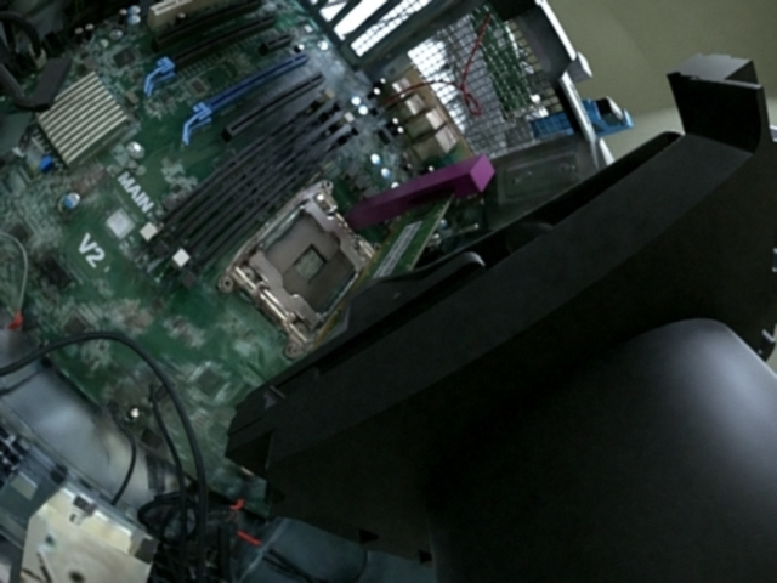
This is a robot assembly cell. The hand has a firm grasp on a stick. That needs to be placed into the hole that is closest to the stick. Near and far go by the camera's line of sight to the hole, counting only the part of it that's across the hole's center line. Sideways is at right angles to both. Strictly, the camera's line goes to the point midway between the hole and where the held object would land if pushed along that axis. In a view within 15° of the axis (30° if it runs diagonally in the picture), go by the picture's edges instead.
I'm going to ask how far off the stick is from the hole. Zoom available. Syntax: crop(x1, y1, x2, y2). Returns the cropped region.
crop(340, 130, 480, 270)
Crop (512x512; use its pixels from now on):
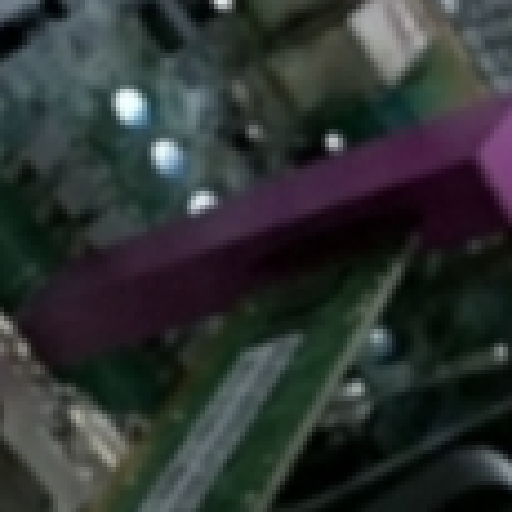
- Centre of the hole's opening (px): (332, 243)
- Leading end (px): (325, 270)
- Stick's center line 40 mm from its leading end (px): (205, 456)
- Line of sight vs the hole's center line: 45.0 degrees
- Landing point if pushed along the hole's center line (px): (340, 251)
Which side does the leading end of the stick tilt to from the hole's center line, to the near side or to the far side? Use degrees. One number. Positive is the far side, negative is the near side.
6.0
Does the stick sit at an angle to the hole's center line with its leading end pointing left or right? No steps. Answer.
Left
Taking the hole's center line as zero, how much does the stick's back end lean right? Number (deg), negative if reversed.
3.5
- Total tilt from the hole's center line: 7.0 degrees
